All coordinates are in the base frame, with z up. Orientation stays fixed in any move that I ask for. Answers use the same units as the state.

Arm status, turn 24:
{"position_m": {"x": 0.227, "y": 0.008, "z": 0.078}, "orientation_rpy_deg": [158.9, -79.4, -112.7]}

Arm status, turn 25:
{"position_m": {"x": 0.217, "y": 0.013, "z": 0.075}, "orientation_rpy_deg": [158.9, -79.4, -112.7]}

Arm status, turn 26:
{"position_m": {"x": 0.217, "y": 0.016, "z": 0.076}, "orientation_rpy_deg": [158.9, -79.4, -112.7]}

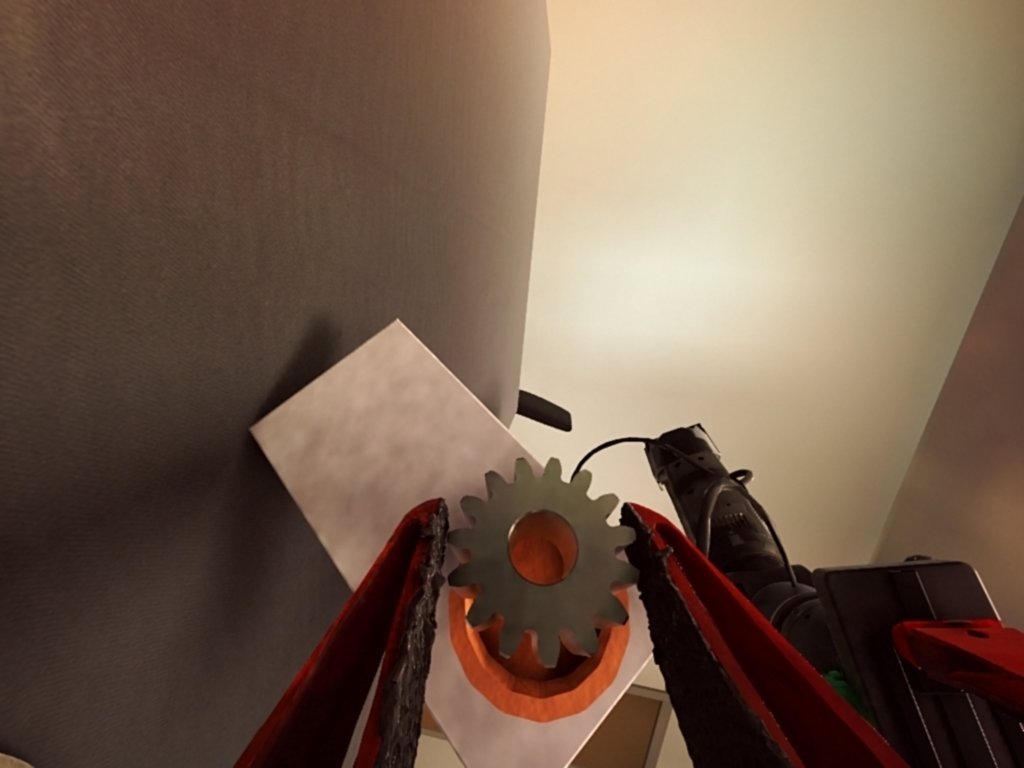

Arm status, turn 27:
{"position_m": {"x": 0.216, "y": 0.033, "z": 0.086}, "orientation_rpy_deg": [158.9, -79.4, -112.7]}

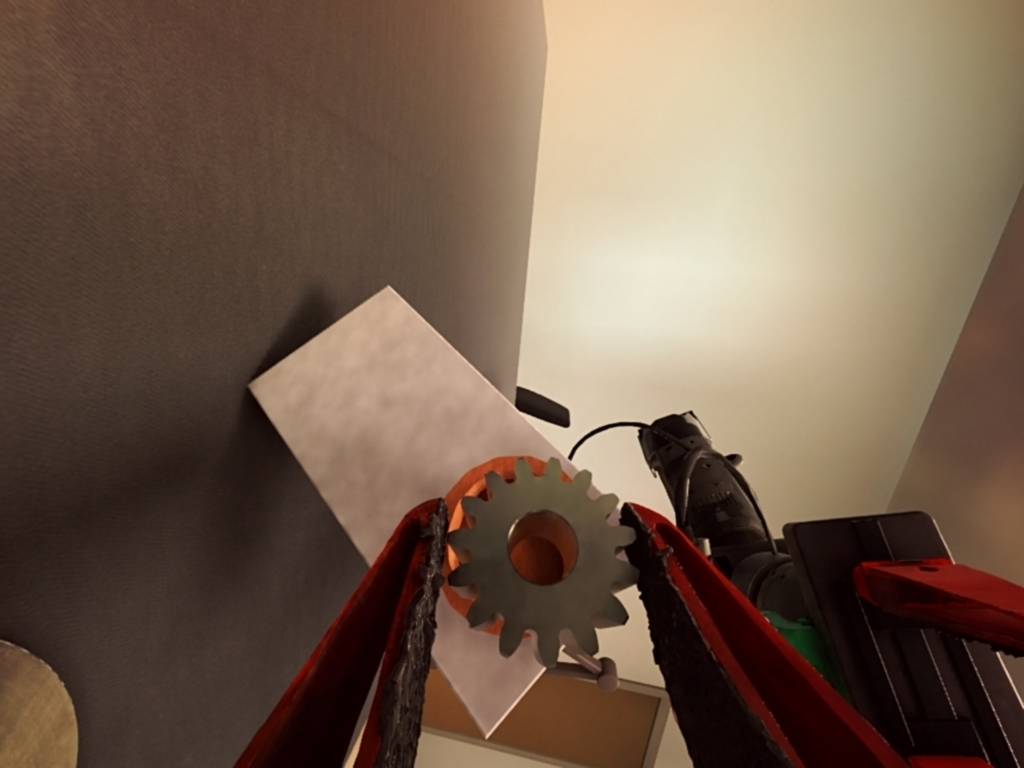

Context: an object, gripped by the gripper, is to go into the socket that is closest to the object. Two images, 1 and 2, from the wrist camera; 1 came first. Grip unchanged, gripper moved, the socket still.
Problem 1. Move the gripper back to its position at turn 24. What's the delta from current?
{"x": 0.011, "y": -0.025, "z": -0.008}
